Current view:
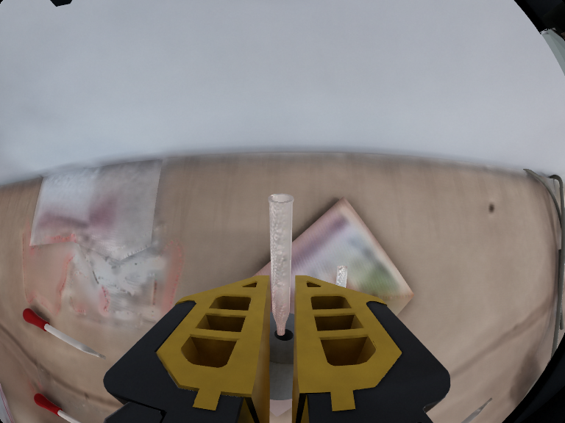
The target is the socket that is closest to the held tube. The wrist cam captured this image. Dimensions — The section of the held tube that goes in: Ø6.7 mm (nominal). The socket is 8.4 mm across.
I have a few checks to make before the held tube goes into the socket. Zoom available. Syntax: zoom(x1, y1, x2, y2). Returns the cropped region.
zoom(230, 270, 330, 370)
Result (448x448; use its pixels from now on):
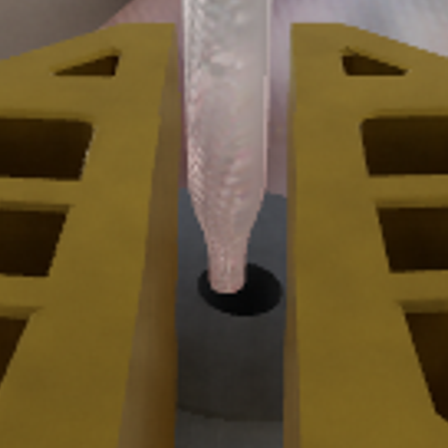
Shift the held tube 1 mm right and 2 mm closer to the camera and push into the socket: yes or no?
No. That move goes the wrong way. Tilt the held tube's tail end 5 deg right and 14 deg farther from the camera, pivoting on its leading end. Move the held tube 1 mm right and 2 mm farther from the camera. Then slide it straight in.
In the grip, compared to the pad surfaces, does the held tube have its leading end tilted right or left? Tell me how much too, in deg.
0 deg
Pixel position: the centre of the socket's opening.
[240, 288]
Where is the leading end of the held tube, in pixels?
[227, 279]
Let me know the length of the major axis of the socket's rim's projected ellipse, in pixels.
87 px
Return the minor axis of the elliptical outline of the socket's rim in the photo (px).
54 px
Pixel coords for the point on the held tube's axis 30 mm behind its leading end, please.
[227, 56]
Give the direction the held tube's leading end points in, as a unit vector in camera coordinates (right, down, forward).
[0.00, 0.90, 0.43]
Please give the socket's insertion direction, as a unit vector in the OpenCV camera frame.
[-0.12, 0.97, 0.21]
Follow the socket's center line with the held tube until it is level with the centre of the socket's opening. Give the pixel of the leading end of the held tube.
[224, 297]
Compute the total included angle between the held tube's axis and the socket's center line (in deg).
15 deg
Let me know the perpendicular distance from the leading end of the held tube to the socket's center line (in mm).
2 mm
